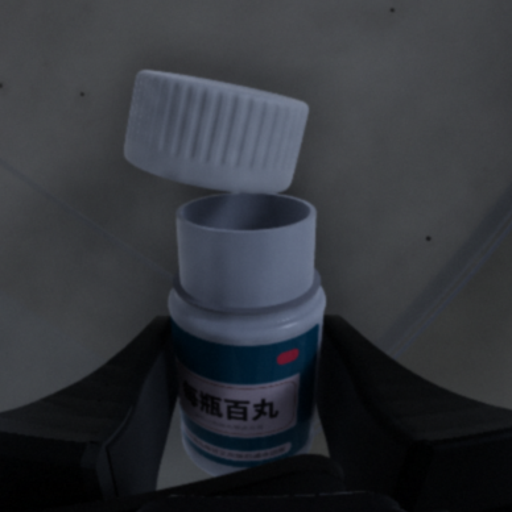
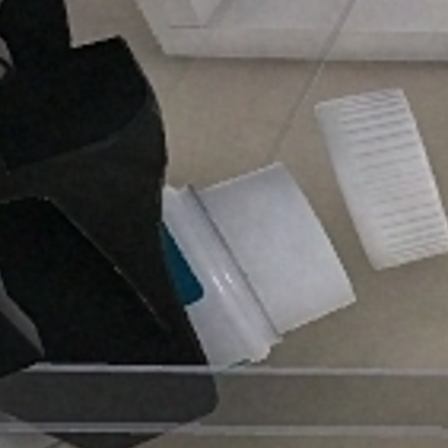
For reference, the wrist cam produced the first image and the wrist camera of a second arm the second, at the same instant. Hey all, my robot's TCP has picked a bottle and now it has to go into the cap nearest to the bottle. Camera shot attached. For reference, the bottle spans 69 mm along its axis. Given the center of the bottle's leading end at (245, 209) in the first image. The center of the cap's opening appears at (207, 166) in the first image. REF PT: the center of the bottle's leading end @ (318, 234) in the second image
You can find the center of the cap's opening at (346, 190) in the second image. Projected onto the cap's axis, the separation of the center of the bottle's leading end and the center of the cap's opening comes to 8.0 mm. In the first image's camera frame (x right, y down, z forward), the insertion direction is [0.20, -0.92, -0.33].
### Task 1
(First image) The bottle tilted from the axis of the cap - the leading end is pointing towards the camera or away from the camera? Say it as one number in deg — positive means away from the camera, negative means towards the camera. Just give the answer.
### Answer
0

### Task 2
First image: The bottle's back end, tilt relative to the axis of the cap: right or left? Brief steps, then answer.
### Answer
Leading end at (245, 209)
50 mm back along its center line: (247, 389)
If it were straight, that would be at (205, 385)
The difference has a component of 42.3 px right
At about 3.74 px/mm, that's 42.3 / 3.74 = 11.3 mm
Its back end leans asin(11.3 / 50) = 13° that way, so its leading end points left
Answer: right

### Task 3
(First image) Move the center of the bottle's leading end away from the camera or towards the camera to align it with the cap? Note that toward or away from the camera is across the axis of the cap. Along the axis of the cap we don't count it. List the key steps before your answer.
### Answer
The first image: leading end at (245, 209), cap at (207, 166)
The second image: leading end at (318, 234), cap at (346, 190)
Let g be the gap along the axis, d the offset away from the first image's camera, and s the offset to the right in the first image
s ≈ 10.1 mm
In the first image it looks 7.5 mm out along the axis: 0.98 g - 0.21 d + 0.01 s = 7.5
In the second image it looks 7.3 mm across the axis (down is positive): 0.82 d + 0.57 s = 7.3
Solving: g = 8.0 mm, d = 1.9 mm
Answer: towards
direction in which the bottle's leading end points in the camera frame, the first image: [-0.02, -0.95, -0.33]
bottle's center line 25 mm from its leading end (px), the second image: (195, 282)
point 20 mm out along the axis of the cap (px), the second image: (249, 213)
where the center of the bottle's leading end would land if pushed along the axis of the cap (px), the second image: (356, 224)
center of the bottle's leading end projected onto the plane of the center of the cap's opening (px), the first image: (253, 174)

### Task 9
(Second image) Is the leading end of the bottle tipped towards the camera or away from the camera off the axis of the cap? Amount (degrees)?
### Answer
away, 11°

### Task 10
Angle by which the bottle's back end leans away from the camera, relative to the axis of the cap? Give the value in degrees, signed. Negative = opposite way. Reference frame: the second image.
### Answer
-11
